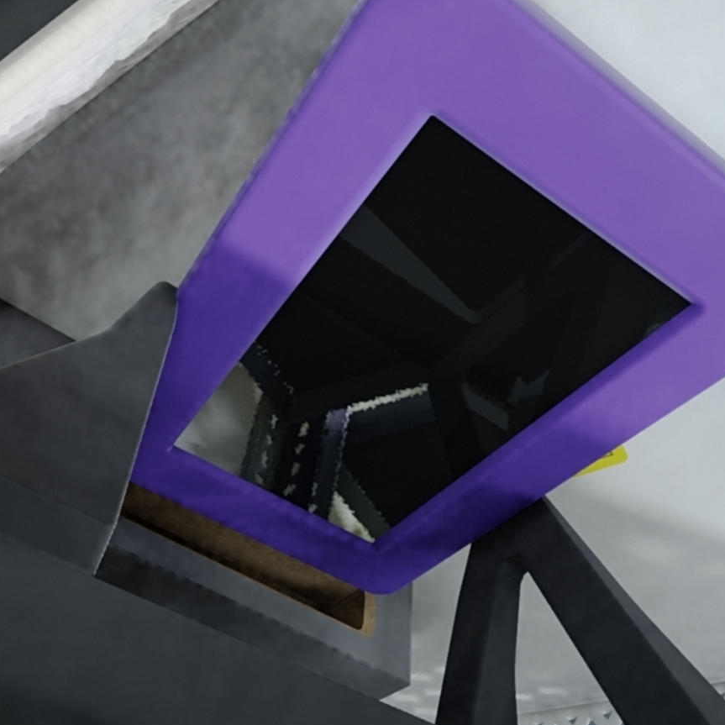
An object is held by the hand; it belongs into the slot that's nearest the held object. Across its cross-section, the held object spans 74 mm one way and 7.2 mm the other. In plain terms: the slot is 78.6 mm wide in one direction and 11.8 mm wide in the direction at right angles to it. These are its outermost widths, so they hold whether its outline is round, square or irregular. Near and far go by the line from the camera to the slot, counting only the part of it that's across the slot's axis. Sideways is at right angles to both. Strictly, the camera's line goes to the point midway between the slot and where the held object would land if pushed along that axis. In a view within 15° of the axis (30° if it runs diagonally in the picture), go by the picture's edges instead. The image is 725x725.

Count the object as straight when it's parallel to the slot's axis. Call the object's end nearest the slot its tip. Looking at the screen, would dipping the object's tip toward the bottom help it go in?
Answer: No
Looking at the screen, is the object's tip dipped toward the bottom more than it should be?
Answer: Yes
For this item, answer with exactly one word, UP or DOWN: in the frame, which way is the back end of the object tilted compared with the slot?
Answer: UP
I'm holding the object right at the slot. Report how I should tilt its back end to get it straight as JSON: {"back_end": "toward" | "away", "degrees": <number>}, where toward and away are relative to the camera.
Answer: {"back_end": "away", "degrees": 3}
